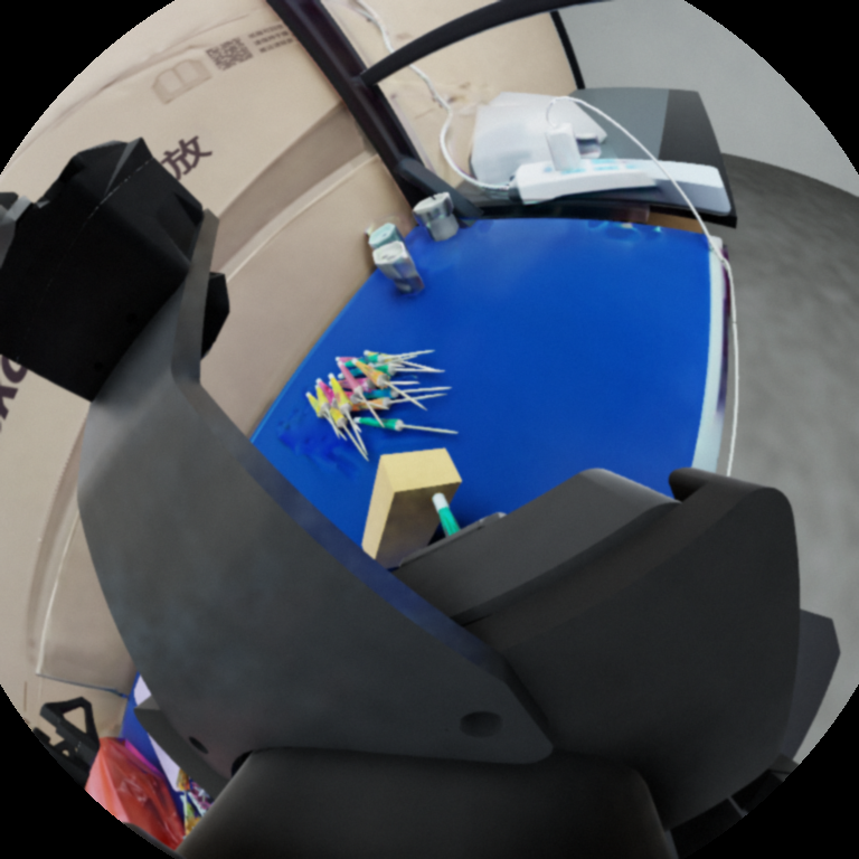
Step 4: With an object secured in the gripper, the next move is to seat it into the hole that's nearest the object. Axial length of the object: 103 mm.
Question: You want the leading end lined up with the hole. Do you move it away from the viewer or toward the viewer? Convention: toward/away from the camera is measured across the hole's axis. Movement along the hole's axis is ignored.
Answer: away
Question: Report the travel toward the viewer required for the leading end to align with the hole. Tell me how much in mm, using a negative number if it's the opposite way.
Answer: -5
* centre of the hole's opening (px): x=437, y=497
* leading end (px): x=437, y=495
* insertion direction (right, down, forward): [-0.35, -0.70, 0.62]
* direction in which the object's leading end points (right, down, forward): [-0.32, -0.67, 0.67]
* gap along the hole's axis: 2 mm
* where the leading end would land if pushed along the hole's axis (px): x=435, y=492
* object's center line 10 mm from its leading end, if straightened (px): x=445, y=514
